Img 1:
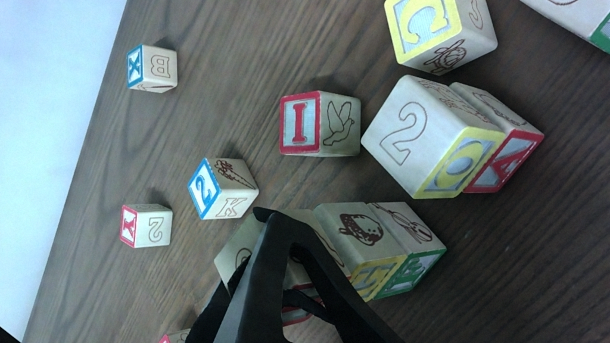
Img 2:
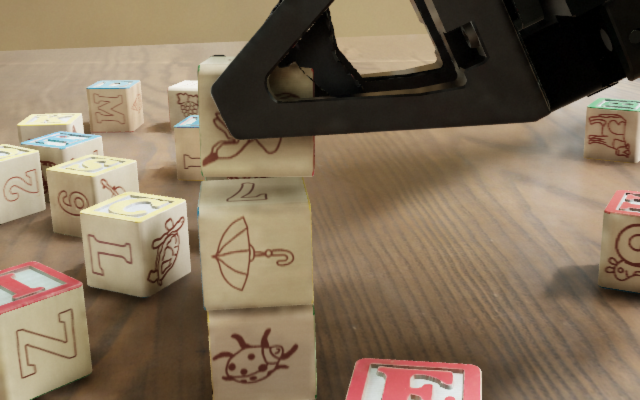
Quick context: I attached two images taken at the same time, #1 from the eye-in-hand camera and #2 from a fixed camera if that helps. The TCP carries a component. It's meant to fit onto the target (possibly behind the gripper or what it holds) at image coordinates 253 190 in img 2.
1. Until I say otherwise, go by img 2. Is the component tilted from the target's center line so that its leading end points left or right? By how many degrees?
left, 2°
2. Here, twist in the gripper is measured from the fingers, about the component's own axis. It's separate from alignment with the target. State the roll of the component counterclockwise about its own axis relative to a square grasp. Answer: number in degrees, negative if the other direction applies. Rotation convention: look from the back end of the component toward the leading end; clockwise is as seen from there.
1
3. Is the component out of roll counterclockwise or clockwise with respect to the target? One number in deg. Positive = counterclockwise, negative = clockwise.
-5
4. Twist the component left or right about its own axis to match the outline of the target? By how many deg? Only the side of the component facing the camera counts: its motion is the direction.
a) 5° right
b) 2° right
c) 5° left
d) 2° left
a
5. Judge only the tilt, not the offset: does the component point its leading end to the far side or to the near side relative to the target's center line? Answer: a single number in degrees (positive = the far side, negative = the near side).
-4
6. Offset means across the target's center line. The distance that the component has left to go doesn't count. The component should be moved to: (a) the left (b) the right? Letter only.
a
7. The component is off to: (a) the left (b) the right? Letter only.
b
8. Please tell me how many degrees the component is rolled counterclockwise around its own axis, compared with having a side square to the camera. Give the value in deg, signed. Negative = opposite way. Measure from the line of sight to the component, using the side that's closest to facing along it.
-4
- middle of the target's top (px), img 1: (318, 258)
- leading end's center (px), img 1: (310, 264)
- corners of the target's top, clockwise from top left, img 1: (316, 203), (360, 264), (320, 313), (282, 253)
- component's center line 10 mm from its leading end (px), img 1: (291, 267)
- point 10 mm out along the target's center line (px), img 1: (299, 261)
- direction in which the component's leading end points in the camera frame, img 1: [0.68, 0.05, 0.73]
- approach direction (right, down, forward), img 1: [0.73, 0.02, 0.69]
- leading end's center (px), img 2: (261, 167)
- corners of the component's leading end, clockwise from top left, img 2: (213, 157), (314, 157), (314, 178), (200, 178)
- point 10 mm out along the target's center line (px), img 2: (251, 156)
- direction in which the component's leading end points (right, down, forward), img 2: [0.00, 0.97, 0.24]
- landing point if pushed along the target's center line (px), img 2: (262, 190)
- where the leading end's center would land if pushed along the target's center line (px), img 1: (322, 262)
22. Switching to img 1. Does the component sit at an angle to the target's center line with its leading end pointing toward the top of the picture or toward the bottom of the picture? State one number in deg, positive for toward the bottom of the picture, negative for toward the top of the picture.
1
